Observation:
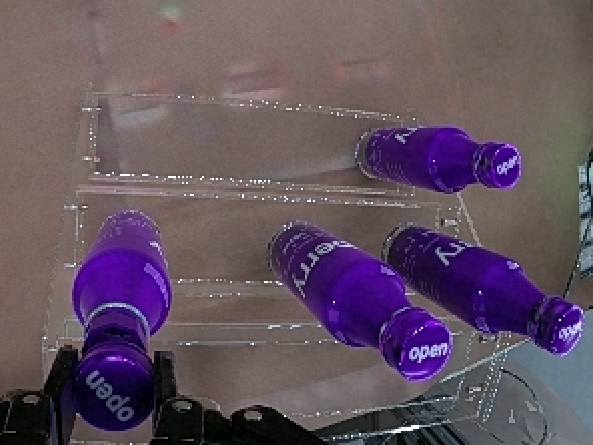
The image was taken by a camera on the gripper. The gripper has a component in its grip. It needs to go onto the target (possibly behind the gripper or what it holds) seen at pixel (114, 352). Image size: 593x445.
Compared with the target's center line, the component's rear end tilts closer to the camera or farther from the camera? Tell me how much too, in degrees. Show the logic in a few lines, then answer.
If it were straight, the component would be seen about 29° from end-on
It's seen about 17° from end-on
Its rear end leans 29 - 17 = 12° closer to the camera, so its leading end points farther from the camera
Answer: 12° closer
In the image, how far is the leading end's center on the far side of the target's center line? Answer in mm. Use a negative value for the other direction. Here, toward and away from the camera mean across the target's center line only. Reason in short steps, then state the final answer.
Leading end at (116, 379), target at (114, 352)
Gap along the axis ≈ 6.6 mm
Pushed straight on, it lands at (117, 370)
Its miss has a component of 17.7 px farther from the camera
Scale that way ≈ 2.39 px/mm
Offset = 17.7 / 2.39 = 7.4 mm
Answer: 7.4
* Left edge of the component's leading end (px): (76, 373)
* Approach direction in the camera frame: [-0.06, -0.15, 0.99]
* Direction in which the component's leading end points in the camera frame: [-0.04, 0.06, 1.00]
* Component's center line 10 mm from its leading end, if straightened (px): (115, 393)
